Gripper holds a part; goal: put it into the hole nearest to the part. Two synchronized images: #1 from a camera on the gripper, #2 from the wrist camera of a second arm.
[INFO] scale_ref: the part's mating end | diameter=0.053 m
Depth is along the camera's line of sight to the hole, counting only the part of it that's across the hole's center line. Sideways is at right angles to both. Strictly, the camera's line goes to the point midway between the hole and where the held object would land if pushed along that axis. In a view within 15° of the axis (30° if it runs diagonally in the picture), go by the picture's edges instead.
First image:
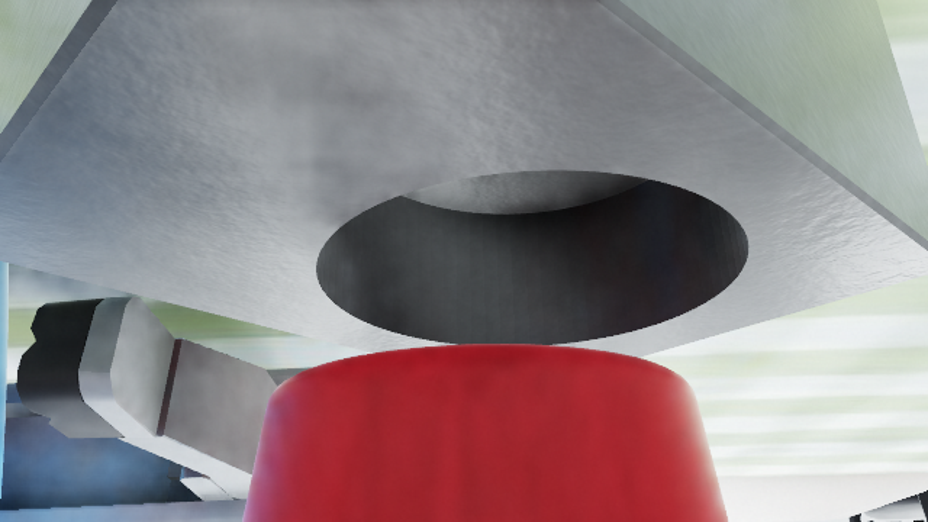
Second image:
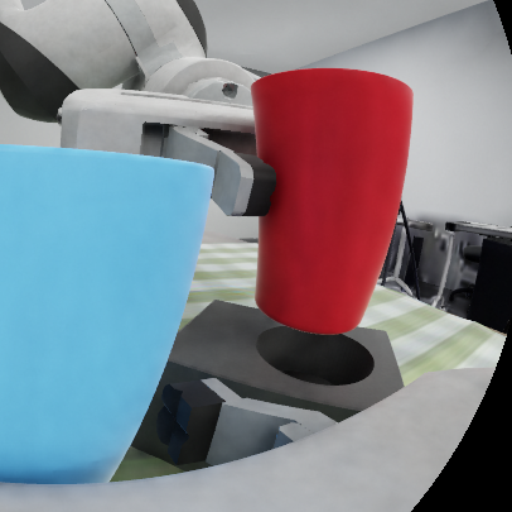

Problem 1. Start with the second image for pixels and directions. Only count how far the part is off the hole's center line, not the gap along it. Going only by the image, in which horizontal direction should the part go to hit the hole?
Rightward
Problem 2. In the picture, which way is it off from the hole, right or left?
left
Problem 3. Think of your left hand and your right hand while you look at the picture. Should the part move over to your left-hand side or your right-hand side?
It should move over to the right-hand side.
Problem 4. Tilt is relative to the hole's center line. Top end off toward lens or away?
toward
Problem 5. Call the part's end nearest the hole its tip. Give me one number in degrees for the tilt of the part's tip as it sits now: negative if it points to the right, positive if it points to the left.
+2°
